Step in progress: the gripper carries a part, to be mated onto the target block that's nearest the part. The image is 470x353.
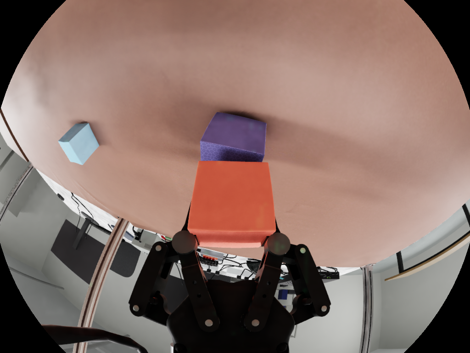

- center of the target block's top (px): [228, 170]
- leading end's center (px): [231, 180]
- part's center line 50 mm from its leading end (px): [231, 229]
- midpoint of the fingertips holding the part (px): [231, 200]
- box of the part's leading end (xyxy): [197, 159, 268, 195]
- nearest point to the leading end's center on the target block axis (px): [226, 177]
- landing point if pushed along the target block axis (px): [233, 173]
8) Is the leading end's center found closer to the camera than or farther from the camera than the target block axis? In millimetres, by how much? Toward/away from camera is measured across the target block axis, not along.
farther, 2.2 mm
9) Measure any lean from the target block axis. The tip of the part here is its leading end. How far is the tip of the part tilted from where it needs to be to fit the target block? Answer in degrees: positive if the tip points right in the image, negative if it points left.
-12.0°
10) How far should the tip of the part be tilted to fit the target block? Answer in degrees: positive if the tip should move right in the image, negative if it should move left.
+12.0°
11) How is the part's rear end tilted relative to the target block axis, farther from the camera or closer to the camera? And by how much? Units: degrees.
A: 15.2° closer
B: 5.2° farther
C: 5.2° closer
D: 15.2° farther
B
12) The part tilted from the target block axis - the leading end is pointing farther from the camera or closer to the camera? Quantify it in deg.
closer, 5.2°
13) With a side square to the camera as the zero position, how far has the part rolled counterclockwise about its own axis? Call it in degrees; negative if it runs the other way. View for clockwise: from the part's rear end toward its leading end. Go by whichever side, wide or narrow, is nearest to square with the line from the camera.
-2.5
